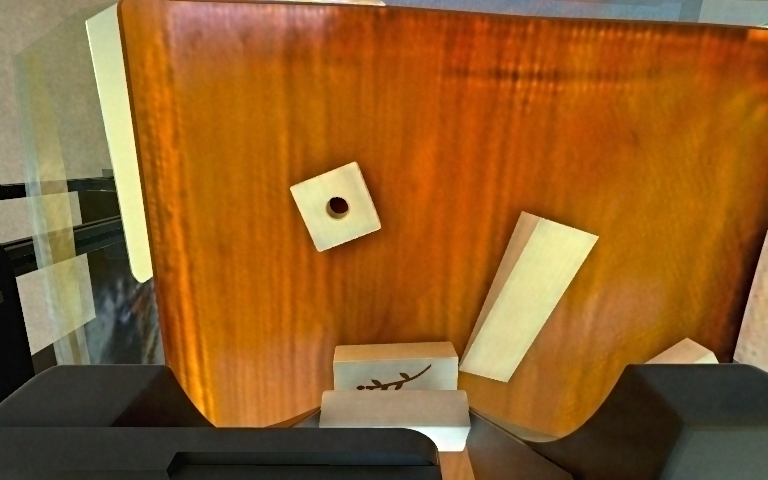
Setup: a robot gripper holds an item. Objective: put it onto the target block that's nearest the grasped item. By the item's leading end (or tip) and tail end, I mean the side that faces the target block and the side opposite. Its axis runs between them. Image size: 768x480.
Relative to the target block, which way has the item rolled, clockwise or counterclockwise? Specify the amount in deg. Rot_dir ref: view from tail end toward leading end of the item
Counterclockwise, 1°
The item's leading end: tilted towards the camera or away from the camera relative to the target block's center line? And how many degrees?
Towards, 27°
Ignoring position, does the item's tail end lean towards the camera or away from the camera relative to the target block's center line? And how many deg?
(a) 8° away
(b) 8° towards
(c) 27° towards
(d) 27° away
d
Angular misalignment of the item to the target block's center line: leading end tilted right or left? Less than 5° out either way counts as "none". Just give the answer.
Right
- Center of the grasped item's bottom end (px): [394, 404]
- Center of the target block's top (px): [396, 386]
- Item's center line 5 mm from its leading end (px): [394, 415]
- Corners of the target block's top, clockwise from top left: [332, 361], [459, 356], [456, 409], [335, 415]
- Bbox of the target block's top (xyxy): [332, 356, 459, 415]
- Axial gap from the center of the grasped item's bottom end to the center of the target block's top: 12.3 mm
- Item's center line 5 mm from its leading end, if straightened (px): [395, 412]
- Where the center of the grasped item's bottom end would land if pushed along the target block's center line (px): [392, 386]
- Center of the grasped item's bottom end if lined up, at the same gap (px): [398, 403]
